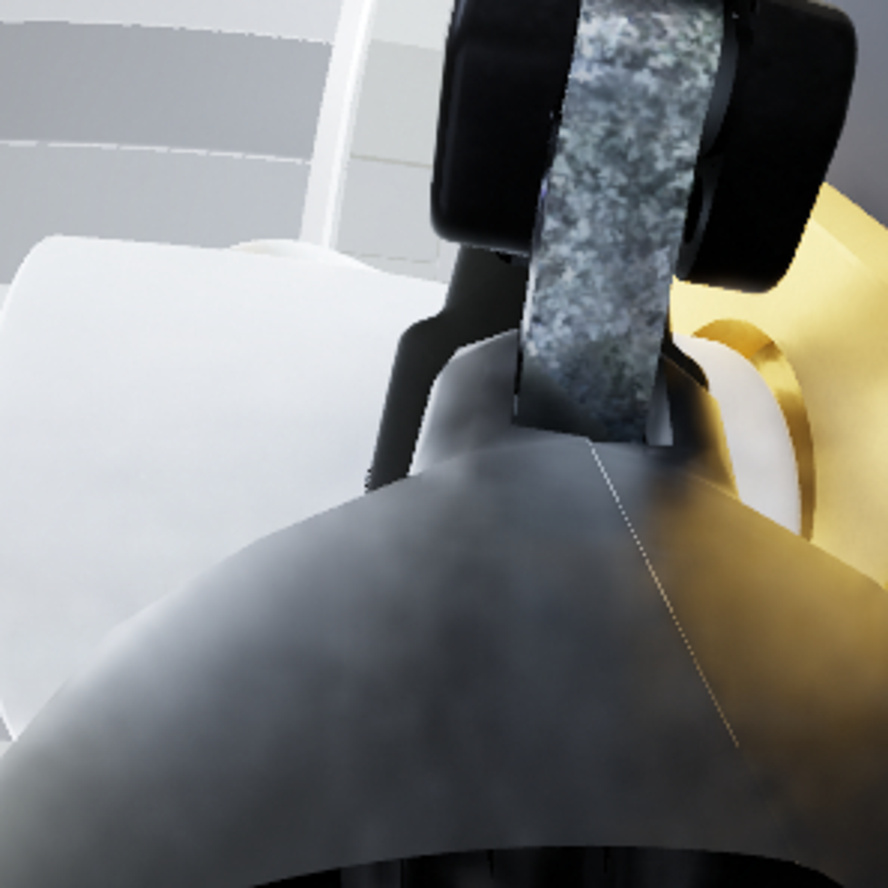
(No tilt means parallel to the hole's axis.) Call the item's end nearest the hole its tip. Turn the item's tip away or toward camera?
toward
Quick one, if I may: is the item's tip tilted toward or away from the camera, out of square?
Away
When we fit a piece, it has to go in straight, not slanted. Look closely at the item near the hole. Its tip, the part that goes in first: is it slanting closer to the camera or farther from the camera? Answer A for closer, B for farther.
B
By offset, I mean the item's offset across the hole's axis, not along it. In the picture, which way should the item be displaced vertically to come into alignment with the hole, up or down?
Up
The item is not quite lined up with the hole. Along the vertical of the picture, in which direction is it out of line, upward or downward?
Downward
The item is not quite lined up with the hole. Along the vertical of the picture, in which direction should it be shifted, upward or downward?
Upward
